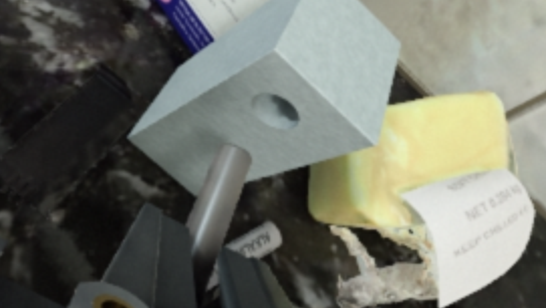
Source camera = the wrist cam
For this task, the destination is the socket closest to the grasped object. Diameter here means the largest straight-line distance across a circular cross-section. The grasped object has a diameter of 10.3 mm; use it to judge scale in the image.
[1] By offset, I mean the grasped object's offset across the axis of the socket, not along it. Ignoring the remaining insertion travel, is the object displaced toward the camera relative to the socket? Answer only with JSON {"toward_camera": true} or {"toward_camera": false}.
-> {"toward_camera": false}
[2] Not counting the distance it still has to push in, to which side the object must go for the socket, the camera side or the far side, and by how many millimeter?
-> To the camera side, 7.0 mm.
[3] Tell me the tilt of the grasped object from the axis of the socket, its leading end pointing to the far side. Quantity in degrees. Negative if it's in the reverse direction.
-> -9
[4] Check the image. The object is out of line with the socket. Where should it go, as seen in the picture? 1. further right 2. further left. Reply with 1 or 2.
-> 1
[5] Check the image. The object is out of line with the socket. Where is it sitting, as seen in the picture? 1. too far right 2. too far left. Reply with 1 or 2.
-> 2
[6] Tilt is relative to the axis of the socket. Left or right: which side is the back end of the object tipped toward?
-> Right
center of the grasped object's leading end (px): (236, 150)
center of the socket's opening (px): (274, 111)
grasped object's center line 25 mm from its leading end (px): (201, 241)
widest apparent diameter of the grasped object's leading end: 37 px
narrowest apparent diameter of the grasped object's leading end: 13 px
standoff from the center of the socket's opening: 13.1 mm
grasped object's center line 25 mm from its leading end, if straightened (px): (194, 232)
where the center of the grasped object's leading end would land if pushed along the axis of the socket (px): (253, 116)
